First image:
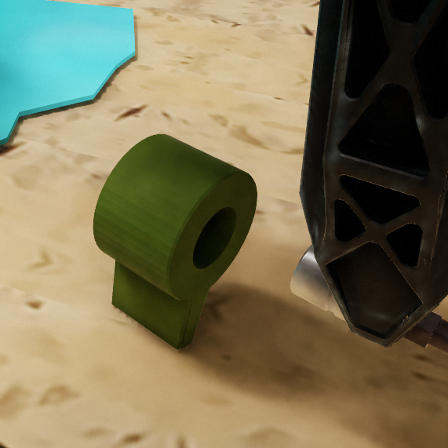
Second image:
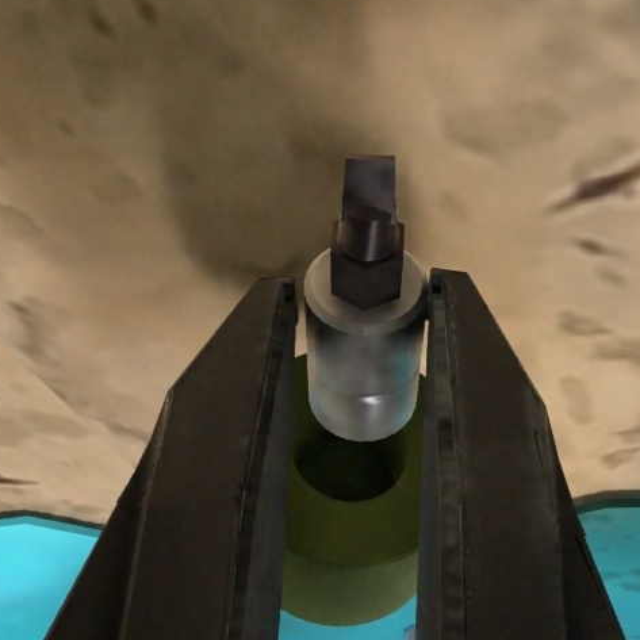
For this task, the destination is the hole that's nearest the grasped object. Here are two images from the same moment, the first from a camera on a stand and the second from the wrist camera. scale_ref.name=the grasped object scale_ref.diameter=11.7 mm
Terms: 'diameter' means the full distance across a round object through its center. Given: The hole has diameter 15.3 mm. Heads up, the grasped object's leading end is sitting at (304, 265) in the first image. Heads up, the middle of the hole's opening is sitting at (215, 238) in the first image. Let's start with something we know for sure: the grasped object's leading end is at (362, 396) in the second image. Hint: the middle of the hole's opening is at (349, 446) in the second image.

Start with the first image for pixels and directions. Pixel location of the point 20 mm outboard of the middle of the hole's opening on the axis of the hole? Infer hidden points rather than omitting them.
(295, 283)

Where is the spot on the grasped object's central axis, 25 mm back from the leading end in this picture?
(432, 330)

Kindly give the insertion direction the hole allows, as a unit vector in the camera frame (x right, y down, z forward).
[-0.68, -0.43, 0.60]

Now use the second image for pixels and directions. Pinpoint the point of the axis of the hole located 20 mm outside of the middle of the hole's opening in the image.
(364, 362)

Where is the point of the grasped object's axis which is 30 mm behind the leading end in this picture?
(369, 201)

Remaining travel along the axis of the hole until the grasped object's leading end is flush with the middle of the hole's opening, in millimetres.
21 mm

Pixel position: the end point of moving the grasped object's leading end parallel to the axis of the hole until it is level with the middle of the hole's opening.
(347, 482)

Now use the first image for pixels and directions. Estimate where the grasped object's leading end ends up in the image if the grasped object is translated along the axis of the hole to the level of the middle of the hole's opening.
(218, 219)

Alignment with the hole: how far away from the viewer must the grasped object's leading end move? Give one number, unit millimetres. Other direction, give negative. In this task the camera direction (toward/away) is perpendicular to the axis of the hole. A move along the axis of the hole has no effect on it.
3

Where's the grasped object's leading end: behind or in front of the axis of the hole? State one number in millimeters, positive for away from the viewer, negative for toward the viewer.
-3

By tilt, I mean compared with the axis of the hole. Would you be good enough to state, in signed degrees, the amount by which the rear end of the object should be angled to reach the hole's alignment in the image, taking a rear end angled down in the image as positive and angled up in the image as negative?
+2°

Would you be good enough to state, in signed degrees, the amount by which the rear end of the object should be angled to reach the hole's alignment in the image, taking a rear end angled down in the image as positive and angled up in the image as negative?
+2°

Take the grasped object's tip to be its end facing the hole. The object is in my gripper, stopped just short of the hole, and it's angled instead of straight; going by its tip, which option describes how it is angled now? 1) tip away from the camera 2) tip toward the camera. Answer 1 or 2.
2
